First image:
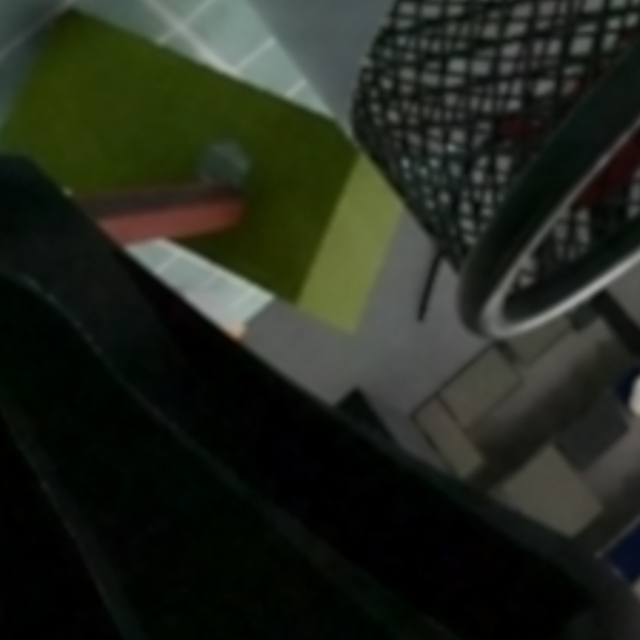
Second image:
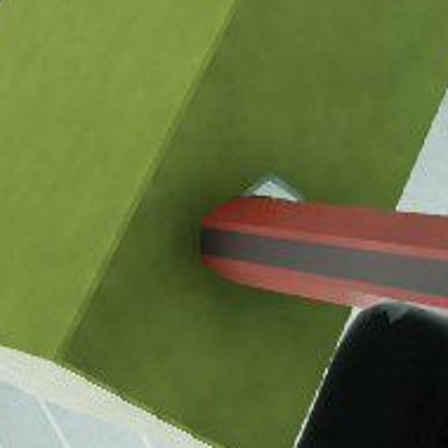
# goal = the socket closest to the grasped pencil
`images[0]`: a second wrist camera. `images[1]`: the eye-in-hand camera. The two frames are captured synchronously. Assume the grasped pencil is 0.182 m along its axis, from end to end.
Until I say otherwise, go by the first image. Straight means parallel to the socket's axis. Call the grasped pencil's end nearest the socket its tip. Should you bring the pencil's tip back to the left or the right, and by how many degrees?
The left, 3°
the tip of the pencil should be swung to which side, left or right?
left
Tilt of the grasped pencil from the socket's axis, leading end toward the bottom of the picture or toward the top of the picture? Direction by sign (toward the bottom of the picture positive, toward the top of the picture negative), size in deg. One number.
-12
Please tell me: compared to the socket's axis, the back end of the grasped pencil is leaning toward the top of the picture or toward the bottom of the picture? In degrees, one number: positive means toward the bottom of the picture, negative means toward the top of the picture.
+12
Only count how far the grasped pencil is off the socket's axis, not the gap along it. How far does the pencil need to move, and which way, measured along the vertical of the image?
7 mm toward the top
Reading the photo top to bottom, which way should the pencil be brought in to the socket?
Toward the top
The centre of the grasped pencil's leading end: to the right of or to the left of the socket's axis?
Right
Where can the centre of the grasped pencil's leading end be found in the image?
[222, 204]
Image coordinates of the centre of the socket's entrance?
[222, 167]
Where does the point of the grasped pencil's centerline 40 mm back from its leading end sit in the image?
[127, 217]
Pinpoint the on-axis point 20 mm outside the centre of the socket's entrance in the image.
[186, 140]
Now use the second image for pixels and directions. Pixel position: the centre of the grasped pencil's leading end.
[234, 238]
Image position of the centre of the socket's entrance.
[267, 225]
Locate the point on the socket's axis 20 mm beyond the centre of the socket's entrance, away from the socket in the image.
[411, 248]
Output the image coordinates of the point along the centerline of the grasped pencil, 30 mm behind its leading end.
[406, 264]
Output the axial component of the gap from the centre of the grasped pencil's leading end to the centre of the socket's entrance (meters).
0.003 m
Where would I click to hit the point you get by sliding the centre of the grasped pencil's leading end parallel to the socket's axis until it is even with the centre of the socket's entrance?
[211, 234]
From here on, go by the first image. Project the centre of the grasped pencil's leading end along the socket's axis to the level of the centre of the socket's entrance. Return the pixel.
[228, 208]
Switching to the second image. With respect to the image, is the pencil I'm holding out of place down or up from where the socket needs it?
down
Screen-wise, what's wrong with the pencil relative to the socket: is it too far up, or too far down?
It's too far down on the screen.
